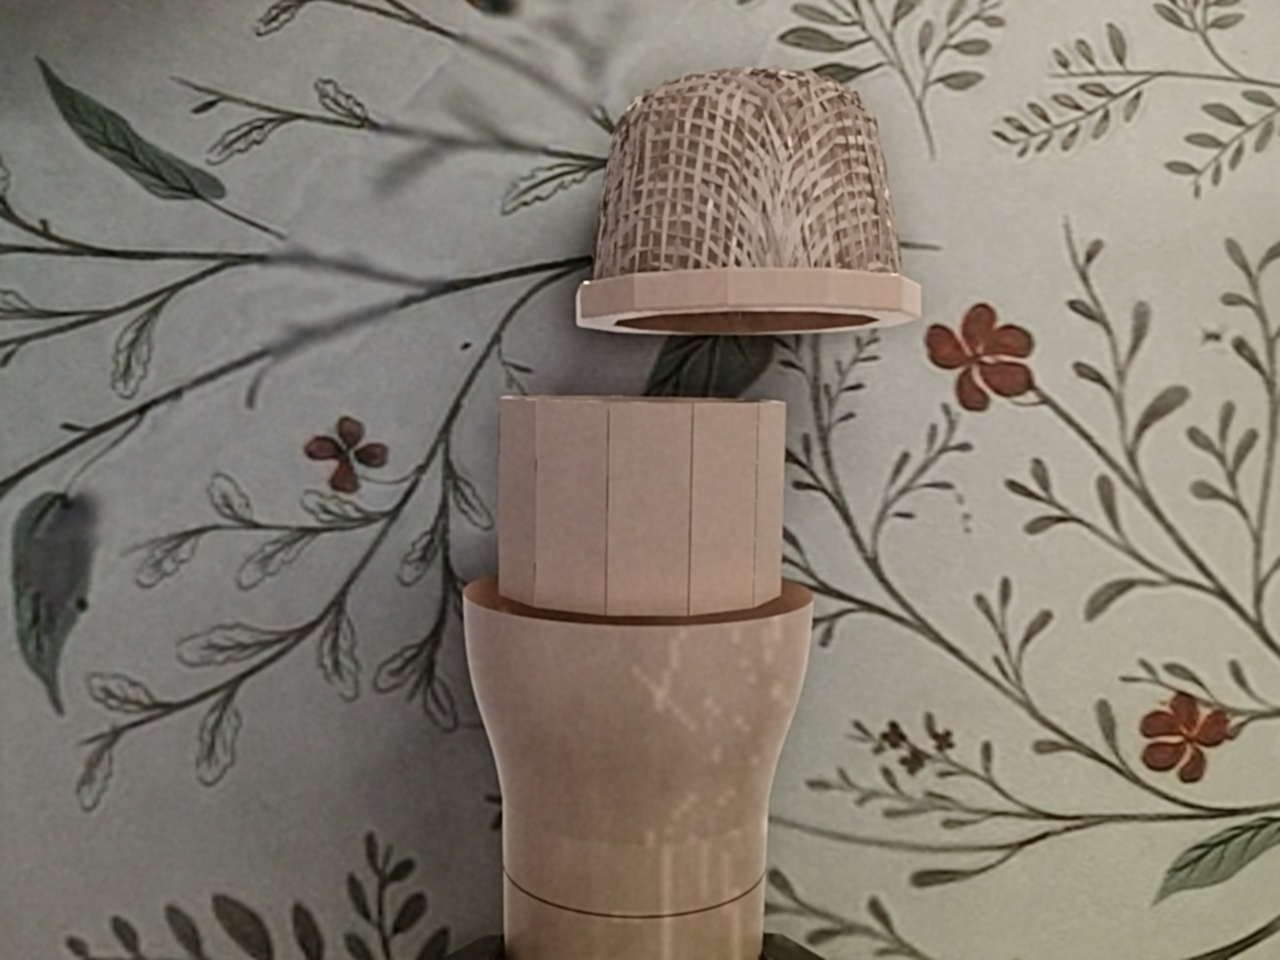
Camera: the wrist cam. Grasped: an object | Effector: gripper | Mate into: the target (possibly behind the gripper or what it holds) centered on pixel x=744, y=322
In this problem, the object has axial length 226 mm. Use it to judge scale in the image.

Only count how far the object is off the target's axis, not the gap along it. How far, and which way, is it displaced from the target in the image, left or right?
14 mm left
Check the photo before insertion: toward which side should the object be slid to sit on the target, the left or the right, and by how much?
The right, 14 mm
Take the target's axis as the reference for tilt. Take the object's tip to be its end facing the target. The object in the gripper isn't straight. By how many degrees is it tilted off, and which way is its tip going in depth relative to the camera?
2°, tip toward the camera
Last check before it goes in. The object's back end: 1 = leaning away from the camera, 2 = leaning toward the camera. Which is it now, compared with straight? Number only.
1
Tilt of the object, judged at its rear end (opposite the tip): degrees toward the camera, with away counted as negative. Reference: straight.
-2°
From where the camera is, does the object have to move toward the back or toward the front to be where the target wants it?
back
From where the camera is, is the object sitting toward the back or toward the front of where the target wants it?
front
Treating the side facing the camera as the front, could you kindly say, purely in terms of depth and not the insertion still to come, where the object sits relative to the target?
In front of it
